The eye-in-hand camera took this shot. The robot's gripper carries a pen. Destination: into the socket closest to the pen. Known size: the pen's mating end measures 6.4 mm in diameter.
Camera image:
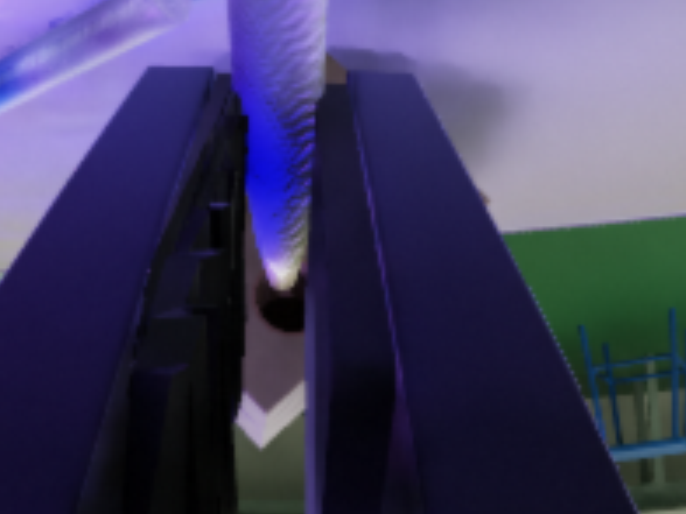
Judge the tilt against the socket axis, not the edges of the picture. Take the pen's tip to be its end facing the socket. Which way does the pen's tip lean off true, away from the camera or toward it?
Toward
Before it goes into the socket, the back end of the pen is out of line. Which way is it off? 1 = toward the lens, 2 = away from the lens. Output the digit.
2
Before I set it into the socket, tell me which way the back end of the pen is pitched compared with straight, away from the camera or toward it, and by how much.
Away from the camera by 11°
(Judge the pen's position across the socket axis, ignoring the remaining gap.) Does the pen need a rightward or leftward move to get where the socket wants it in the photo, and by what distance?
Rightward, 1.6 mm
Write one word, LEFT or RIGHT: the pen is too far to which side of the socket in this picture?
LEFT
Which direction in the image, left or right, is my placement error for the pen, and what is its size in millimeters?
Left, 1.6 mm
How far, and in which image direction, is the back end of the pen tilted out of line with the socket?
5° to the left
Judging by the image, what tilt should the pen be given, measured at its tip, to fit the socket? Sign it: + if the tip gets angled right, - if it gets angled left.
-5°
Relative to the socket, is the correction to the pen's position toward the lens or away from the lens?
Away from the lens
